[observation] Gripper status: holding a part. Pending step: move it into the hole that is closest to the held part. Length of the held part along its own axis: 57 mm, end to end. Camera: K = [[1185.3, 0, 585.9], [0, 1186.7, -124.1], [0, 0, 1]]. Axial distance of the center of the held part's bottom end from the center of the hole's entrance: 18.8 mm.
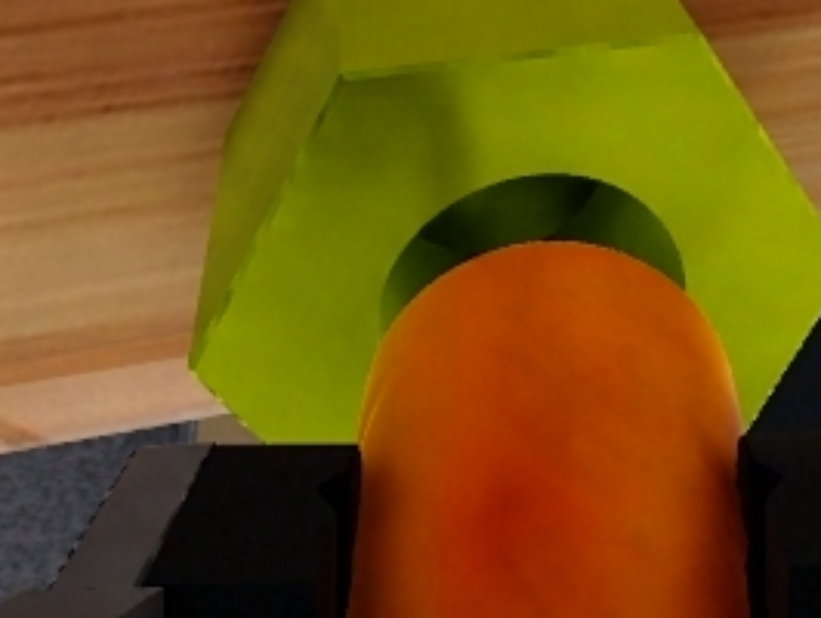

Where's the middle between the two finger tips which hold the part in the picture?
(550, 520)

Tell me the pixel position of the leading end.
(554, 413)

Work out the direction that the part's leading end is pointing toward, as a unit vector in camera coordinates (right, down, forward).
[-0.04, -0.20, 0.98]

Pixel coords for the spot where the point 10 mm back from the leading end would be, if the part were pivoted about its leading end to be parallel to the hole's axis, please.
(577, 510)

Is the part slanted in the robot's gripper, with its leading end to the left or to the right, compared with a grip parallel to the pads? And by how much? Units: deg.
0°

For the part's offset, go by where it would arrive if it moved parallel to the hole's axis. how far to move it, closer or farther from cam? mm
farther, 6 mm

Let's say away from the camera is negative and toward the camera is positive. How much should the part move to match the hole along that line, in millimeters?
-6 mm

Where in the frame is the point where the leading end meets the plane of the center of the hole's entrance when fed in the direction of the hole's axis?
(520, 273)

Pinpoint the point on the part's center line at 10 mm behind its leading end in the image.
(555, 499)

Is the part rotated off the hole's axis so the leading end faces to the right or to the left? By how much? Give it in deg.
8° right

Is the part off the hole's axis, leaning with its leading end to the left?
No

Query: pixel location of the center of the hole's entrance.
(537, 318)

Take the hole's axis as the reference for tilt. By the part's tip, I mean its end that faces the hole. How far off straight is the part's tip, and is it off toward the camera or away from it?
8°, away from the camera
